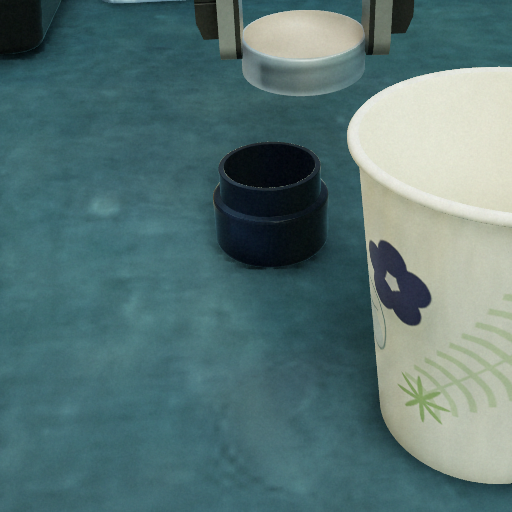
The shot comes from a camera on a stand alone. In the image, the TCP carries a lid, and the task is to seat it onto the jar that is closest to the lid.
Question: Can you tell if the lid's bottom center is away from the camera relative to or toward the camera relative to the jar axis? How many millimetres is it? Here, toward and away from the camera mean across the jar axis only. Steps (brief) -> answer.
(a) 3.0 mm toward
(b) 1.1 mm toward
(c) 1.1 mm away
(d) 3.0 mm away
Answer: Bottom at x=303, y=68, jar at x=269, y=164
Gap along the axis ≈ 33.7 mm
Pushed straight on, it lands at x=304, y=159
Its miss has a component of 4.0 px away from the camera
Scale that way ≈ 1.34 px/mm
Offset = 4.0 / 1.34 = 3.0 mm
Final answer: d
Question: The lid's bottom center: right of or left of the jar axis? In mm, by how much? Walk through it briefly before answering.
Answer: Bottom at x=303, y=68, jar at x=269, y=164
Gap along the axis ≈ 33.7 mm
Pushed straight on, it lands at x=304, y=159
Its miss has a component of 35.1 px right
Scale that way ≈ 2.83 px/mm
Offset = 35.1 / 2.83 = 12.4 mm
Final answer: 12.4 mm right
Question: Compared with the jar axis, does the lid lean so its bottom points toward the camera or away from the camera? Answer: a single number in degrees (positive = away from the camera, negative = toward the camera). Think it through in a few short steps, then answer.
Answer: If it were straight, the lid would be seen about 69° from end-on
It's seen about 65° from end-on
Its rear end leans 69 - 65 = 4° toward the camera, so its bottom points away from the camera
Final answer: 4
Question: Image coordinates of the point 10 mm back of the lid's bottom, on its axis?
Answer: x=303, y=39
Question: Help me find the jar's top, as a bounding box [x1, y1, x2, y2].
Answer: [218, 141, 320, 190]
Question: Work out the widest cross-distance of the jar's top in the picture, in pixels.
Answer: 102
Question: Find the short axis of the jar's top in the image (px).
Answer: 49
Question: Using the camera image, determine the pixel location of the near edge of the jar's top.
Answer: x=268, y=190
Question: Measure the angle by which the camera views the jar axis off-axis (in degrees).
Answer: 62
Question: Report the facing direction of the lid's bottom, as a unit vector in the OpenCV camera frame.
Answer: [0.05, 0.78, 0.63]
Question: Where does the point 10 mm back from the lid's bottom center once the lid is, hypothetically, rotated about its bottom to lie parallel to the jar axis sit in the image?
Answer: x=302, y=38
